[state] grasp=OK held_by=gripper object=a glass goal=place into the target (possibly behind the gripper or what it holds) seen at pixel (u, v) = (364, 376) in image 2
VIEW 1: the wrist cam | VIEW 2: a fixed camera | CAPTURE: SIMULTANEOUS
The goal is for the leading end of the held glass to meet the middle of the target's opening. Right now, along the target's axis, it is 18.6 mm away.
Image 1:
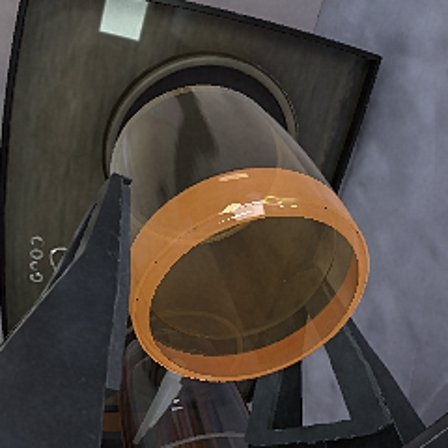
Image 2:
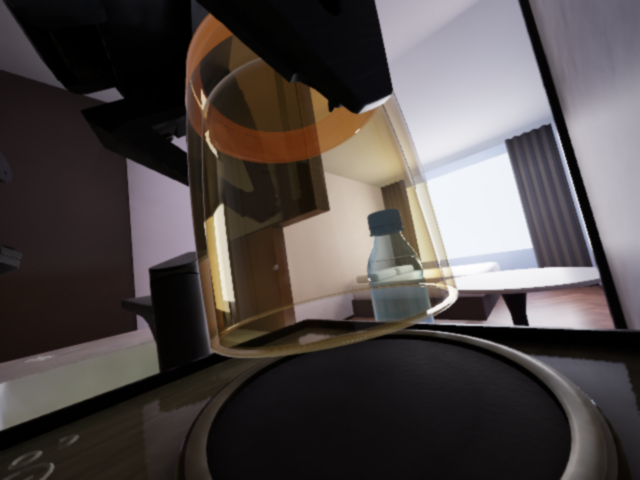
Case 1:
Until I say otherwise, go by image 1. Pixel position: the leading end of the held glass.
(199, 170)
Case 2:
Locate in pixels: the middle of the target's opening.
(206, 155)
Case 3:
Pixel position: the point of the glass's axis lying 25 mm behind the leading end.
(212, 200)
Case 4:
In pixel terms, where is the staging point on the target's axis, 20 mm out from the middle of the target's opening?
(218, 174)
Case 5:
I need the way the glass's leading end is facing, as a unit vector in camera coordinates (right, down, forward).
[-0.26, -0.43, 0.86]
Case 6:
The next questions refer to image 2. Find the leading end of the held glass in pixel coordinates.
(332, 310)
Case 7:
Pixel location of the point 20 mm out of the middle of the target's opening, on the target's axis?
(352, 306)
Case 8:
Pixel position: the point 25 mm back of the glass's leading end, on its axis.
(316, 234)
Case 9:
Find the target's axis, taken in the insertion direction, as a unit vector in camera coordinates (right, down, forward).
[0.16, 0.98, -0.12]
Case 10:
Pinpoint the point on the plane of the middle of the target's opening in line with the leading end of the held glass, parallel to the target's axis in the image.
(342, 372)
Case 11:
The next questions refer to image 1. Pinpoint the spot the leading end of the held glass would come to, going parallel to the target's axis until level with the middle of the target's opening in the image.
(189, 153)
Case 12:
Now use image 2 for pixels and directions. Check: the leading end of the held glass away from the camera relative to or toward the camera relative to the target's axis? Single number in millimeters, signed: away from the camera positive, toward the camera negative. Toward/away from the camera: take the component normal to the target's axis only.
5.0
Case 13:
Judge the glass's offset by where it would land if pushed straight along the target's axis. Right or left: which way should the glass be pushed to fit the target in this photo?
It should be pushed to the right.
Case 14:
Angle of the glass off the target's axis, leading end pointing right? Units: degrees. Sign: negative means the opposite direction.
3.1
